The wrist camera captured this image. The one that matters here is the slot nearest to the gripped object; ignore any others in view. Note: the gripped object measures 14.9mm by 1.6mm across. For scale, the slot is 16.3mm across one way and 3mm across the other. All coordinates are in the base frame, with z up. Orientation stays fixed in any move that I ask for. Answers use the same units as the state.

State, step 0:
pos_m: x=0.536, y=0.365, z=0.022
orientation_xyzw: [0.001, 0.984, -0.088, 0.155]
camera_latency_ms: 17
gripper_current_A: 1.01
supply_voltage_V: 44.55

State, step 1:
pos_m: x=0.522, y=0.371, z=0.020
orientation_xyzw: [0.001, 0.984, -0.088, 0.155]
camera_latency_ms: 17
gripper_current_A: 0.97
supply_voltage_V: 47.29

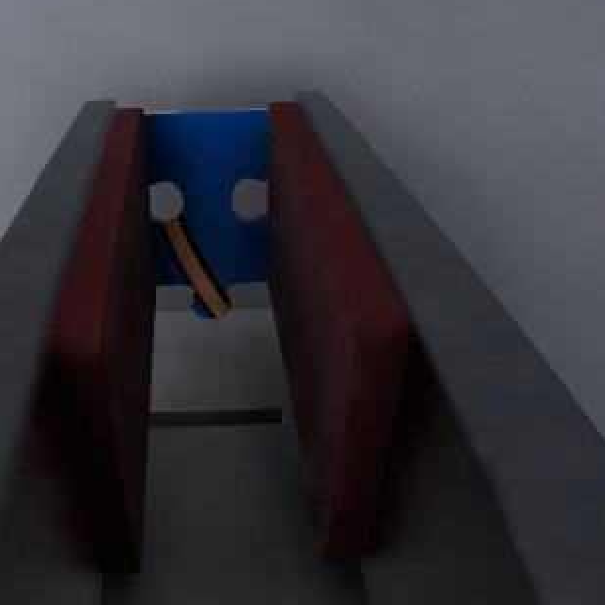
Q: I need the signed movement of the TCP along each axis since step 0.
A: x=-0.014, y=0.006, z=-0.002
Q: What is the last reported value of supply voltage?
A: 47.29 V
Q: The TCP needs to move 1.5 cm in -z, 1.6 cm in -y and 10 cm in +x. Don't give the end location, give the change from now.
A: x=0.100, y=-0.016, z=-0.015
